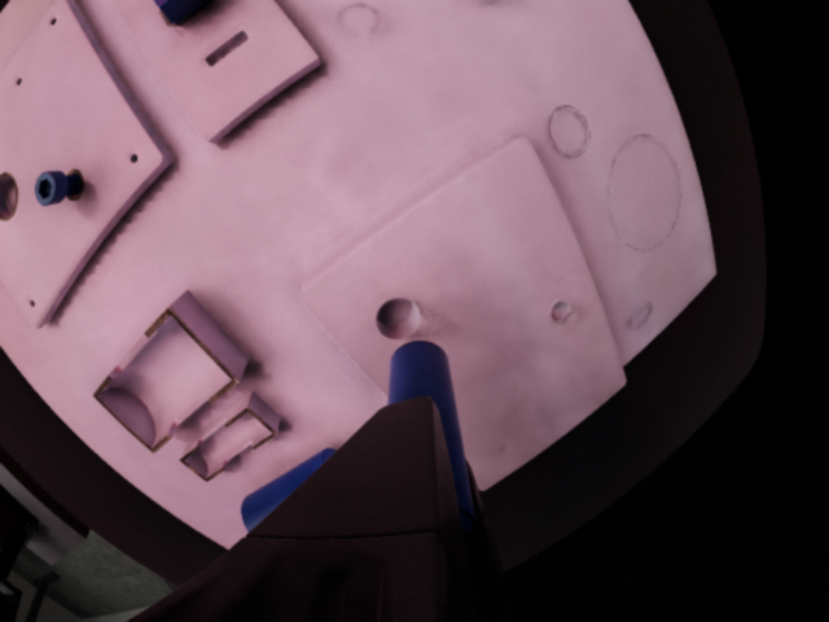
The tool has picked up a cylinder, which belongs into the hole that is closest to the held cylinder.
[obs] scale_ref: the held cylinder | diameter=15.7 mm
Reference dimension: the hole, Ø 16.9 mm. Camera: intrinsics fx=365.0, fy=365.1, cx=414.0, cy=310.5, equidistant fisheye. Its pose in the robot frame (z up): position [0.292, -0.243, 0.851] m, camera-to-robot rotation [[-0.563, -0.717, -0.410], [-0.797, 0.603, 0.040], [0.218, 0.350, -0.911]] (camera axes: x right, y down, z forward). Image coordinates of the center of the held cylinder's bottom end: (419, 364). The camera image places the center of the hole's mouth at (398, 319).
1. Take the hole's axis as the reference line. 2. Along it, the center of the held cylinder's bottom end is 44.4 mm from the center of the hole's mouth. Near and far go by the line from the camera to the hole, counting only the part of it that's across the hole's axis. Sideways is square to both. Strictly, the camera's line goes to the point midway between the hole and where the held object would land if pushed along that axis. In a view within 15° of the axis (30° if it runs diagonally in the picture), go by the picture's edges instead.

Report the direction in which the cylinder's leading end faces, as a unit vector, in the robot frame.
[-0.04, -0.22, -0.98]
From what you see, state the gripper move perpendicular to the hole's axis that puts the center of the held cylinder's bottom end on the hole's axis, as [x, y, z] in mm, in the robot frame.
[-5.3, 0.9, 0.0]
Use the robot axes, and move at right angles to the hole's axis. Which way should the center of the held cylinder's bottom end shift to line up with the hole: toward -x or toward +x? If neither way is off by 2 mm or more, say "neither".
-x
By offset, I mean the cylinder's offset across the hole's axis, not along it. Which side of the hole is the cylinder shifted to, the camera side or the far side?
The camera side, 5.3 mm.
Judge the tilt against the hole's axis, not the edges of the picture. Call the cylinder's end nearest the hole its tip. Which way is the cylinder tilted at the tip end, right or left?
Right
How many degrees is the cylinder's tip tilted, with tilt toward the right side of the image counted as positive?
13°
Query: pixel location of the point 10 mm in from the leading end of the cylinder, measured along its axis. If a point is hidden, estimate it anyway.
(420, 387)
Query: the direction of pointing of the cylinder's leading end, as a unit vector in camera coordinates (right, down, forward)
[-0.02, -0.45, 0.90]
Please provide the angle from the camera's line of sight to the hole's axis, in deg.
24°
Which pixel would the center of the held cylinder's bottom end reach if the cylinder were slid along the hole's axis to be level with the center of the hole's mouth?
(392, 307)
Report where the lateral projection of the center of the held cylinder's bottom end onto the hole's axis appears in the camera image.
(427, 378)
